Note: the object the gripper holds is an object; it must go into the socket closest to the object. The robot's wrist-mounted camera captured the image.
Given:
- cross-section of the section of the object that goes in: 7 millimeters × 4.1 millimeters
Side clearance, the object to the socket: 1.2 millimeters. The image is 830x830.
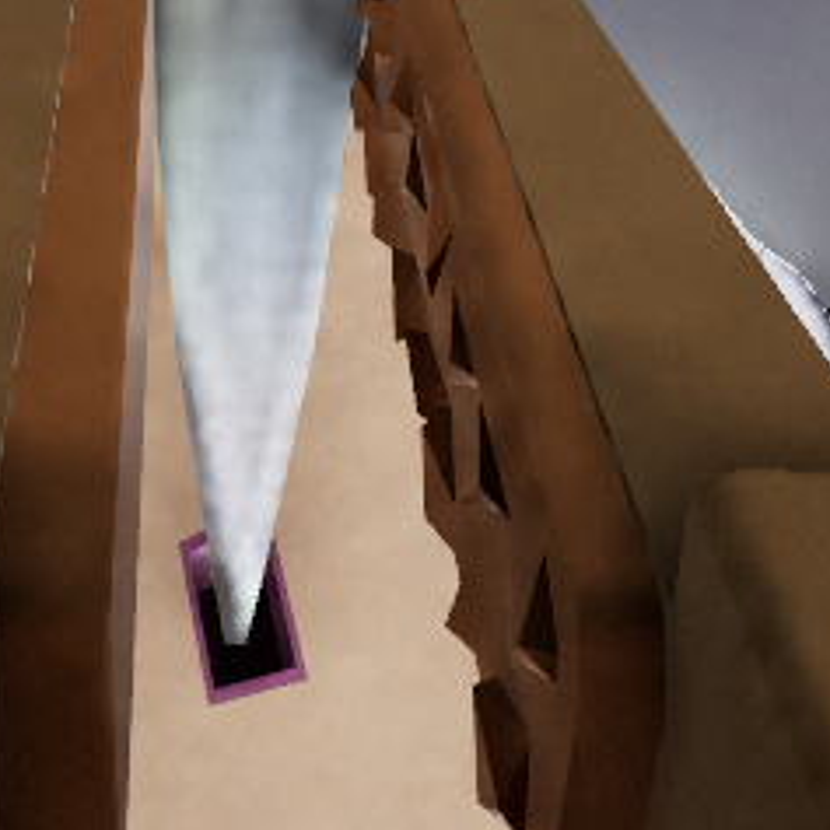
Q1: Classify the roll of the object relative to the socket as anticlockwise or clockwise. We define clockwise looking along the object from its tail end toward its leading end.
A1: Clockwise

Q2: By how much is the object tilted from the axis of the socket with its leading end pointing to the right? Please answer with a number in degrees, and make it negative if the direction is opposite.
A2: -1

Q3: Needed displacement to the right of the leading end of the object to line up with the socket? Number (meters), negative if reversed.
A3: 0.0005

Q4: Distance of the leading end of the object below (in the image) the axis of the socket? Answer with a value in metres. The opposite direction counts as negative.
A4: -0.0006

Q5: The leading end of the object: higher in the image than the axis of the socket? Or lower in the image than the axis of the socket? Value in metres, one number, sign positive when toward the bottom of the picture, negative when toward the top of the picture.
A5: -0.0006

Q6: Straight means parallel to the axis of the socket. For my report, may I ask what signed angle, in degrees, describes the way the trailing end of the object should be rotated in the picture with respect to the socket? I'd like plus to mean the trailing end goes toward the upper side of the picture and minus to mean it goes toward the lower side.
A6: -11°

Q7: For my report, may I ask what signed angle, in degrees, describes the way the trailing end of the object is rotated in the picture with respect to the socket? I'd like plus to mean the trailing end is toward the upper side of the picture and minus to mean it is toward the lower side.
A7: +11°
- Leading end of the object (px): (234, 592)
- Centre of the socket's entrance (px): (240, 605)
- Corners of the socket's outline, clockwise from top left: (187, 547), (264, 527), (296, 667), (214, 689)
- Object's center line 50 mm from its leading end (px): (246, 189)
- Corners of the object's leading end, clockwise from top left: (221, 542), (244, 543), (246, 644), (223, 643)
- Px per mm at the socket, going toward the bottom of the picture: 15.2

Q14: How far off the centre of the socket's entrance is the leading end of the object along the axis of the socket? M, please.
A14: Can't tell exactly when looking along the axis: roughly 0.0000 to 0.0070 m. A side view would help.
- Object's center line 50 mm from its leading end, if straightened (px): (229, 358)
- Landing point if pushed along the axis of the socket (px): (234, 597)
